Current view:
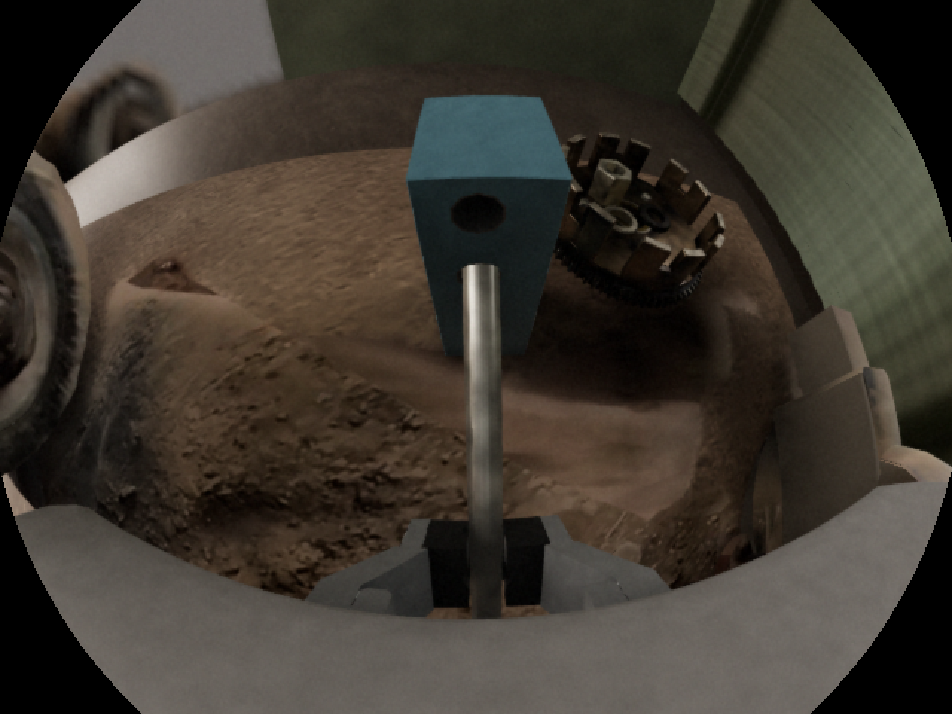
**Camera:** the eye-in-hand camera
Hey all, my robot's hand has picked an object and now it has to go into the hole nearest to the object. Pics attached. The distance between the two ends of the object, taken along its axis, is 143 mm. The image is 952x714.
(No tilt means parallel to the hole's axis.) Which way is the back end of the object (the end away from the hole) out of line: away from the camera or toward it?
Away from the camera
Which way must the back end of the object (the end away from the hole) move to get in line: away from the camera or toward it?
Toward it
